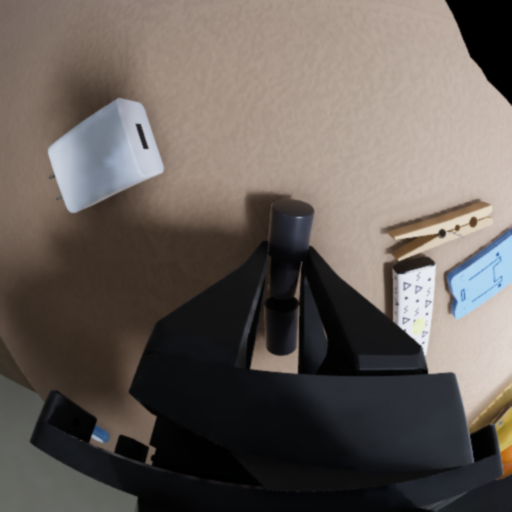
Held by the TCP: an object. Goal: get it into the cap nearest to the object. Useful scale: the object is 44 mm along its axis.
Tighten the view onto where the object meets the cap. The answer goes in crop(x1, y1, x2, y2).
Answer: crop(200, 180, 370, 350)
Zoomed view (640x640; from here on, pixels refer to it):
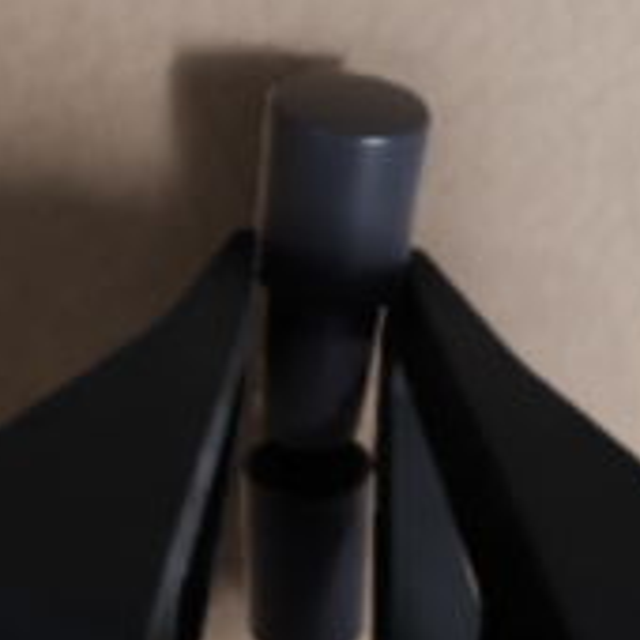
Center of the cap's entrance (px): [307, 462]
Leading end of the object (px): [308, 415]
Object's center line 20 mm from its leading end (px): [327, 286]
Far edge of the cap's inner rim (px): [307, 431]
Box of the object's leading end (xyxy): [256, 382, 361, 451]
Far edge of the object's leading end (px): [309, 382]
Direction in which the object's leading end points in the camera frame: [-0.05, 0.83, 0.56]
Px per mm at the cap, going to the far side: 4.2
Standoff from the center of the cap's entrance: 7.3 mm
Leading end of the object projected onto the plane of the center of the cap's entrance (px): [308, 462]
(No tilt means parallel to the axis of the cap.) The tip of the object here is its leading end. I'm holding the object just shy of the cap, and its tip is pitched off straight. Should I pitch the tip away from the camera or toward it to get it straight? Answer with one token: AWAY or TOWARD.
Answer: TOWARD
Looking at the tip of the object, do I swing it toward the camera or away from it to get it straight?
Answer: Toward
